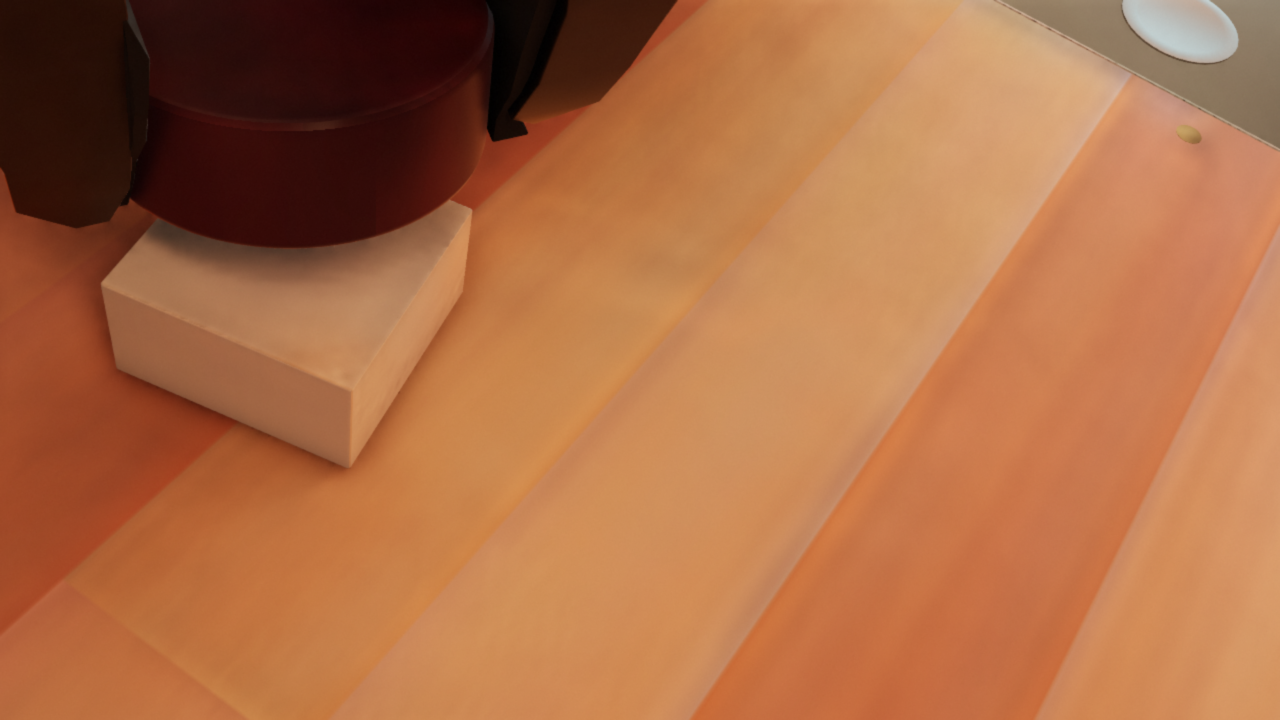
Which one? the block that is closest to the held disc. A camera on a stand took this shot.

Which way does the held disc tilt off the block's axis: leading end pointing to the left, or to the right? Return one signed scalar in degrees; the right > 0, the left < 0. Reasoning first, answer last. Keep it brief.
Leading end at [297, 132]
10 mm back along its center line: [291, 52]
If it were straight, that would be at [295, 60]
The difference has a component of 3.8 px to the left
At about 10.1 px/mm, that's 3.8 / 10.1 = 0.4 mm
Its back end leans asin(0.4 / 10) = 2° that way, so its leading end points to the right
Answer: 2

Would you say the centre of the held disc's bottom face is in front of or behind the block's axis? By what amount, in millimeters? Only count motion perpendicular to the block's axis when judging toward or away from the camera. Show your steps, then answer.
Leading end at [297, 132], block at [295, 244]
Gap along the axis ≈ 9.7 mm
Pushed straight on, it lands at [298, 194]
Its miss has a component of 49.5 px away from the viewer
Scale that way ≈ 6.68 px/mm
Offset = 49.5 / 6.68 = 7.4 mm
Answer: Behind, 7.4 mm

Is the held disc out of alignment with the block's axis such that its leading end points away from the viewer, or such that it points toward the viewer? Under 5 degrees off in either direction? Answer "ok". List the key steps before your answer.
If it were straight, the held disc would be seen about 46° from end-on
It's seen about 54° from end-on
Its back end leans 54 - 46 = 8° away from the viewer, so its leading end points toward the viewer
Answer: Toward

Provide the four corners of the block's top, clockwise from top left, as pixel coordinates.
[246, 113], [476, 208], [352, 393], [96, 283]

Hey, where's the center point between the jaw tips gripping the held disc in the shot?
[282, 88]

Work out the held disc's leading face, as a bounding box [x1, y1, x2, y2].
[99, 29, 485, 255]

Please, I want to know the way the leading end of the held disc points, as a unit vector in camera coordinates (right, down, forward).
[-0.11, 0.71, 0.70]

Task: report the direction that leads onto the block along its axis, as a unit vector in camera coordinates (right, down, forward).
[-0.17, 0.60, 0.78]

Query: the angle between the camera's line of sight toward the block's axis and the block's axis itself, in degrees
41 degrees
